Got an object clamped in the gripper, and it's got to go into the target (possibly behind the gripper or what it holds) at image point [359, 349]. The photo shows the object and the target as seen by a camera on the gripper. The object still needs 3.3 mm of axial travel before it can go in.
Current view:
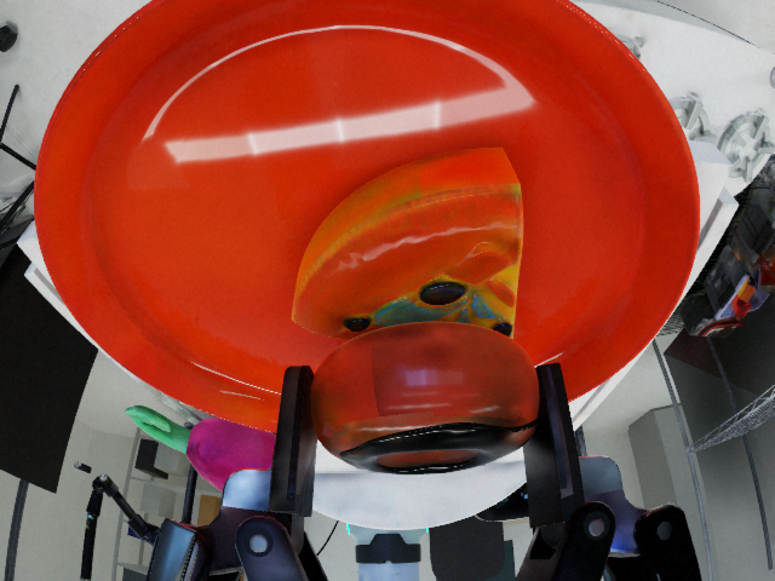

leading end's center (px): (421, 369)
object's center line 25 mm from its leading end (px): (425, 456)
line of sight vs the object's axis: 65°
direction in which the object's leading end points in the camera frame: [0.00, -0.80, 0.61]
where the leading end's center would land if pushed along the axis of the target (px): (421, 358)
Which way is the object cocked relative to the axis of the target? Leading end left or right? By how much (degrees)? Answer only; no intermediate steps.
0°
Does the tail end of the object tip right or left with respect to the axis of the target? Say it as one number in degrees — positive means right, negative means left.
0
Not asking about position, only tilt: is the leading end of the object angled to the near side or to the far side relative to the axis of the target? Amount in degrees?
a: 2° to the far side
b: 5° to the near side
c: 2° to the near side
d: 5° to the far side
c
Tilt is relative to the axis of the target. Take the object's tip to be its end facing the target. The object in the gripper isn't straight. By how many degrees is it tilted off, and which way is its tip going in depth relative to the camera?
2°, tip toward the camera
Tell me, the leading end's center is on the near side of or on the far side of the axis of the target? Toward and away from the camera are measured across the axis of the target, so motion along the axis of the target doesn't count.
far side
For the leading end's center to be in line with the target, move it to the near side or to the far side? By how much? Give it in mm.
near side, 6 mm
